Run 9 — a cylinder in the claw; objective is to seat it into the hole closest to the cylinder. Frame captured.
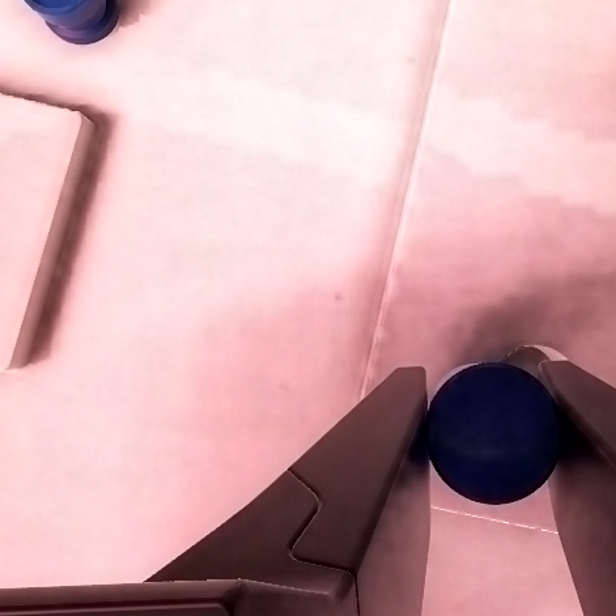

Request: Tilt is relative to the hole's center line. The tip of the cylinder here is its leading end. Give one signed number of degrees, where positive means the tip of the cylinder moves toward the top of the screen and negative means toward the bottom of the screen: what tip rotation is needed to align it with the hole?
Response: 3

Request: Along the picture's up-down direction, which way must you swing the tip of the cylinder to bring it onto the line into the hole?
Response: Upward

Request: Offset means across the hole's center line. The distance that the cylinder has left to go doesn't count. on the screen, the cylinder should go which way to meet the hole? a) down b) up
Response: b

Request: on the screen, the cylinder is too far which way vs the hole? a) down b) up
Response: a

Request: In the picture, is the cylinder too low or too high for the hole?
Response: It's too low in the picture.

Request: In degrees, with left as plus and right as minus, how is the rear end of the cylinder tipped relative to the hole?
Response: +7°

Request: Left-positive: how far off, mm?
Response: 12 mm

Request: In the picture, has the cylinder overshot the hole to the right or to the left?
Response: It has overshot to the left.
